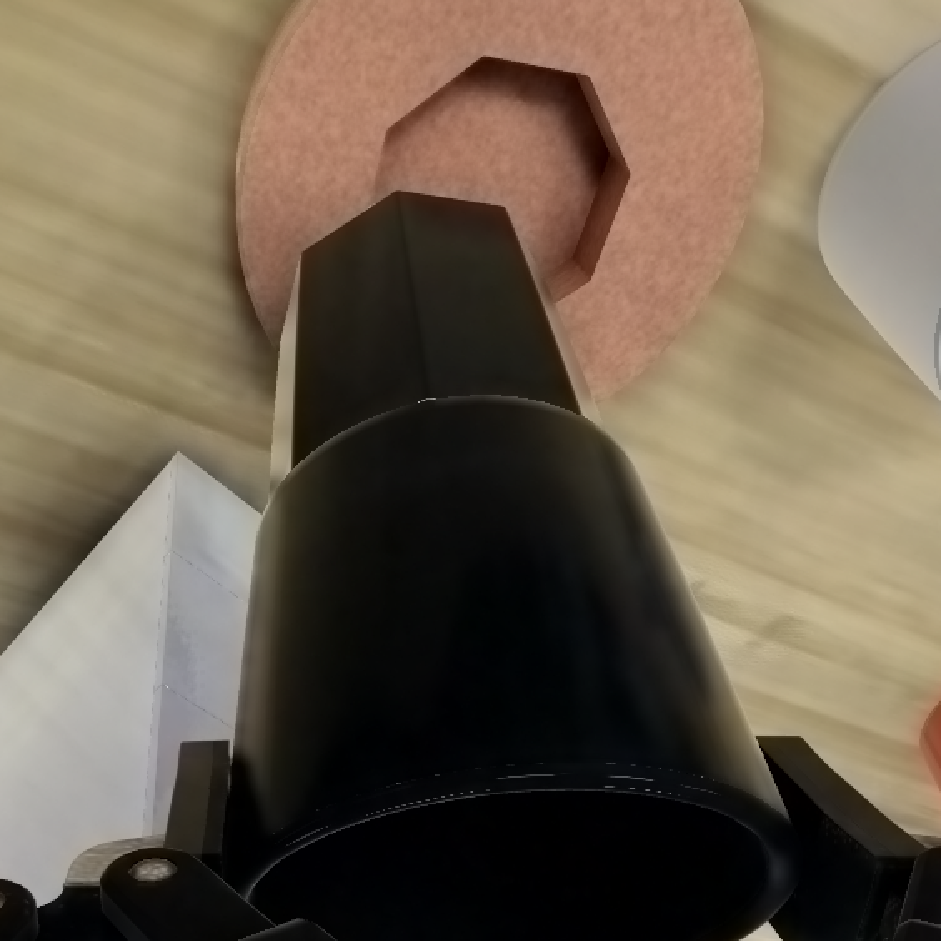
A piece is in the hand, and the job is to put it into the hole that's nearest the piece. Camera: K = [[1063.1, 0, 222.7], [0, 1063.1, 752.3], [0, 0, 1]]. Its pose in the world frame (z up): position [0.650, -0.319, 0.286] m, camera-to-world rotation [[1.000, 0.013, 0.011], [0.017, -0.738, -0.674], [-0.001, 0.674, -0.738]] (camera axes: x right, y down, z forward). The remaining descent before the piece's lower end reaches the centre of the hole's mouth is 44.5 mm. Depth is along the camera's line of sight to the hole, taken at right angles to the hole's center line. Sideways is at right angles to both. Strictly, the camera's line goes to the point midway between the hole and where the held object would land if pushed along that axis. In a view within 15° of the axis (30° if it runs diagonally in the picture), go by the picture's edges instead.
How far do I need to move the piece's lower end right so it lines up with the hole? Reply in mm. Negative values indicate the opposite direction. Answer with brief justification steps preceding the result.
Leading end at (410, 314), hole at (493, 208)
Gap along the axis ≈ 44.5 mm
Pushed straight in, it lands at (386, 243)
Its miss has a component of 112.7 px left
Scale that way ≈ 4.68 px/mm
Offset = 112.7 / 4.68 = 24.1 mm
Final answer: 24.1

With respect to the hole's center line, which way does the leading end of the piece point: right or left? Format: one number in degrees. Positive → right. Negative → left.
9

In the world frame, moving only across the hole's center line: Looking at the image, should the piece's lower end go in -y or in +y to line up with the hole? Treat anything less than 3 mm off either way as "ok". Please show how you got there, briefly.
Move right ≈ 24.1 mm, along [0.83, 0.56, 0.00]
Move away from the camera ≈ 6.6 mm, along [0.56, -0.83, 0.00]
y: 24.1 × 0.56 + 6.6 × -0.83 = 8.0 mm
Final answer: +y

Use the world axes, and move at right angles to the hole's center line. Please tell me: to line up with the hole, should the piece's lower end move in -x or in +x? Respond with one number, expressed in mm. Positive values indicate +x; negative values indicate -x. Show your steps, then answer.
Move right ≈ 24.1 mm, along [0.83, 0.56, 0.00]
Move away from the camera ≈ 6.6 mm, along [0.56, -0.83, 0.00]
x: 24.1 × 0.83 + 6.6 × 0.56 = 23.7 mm
Final answer: 23.7

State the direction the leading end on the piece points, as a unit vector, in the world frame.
[0.00, 0.27, -0.96]

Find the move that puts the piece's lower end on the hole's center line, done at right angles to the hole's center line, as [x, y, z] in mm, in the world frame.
[23.6, 8.1, 0.0]

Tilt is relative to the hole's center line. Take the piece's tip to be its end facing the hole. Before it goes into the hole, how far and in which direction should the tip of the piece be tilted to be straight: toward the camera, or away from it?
13° away from the camera

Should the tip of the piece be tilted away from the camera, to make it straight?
Yes

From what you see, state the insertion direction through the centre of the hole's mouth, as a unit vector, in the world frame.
[0.00, 0.00, -1.00]

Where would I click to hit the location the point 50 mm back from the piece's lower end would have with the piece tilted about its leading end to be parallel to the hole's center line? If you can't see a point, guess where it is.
(448, 424)
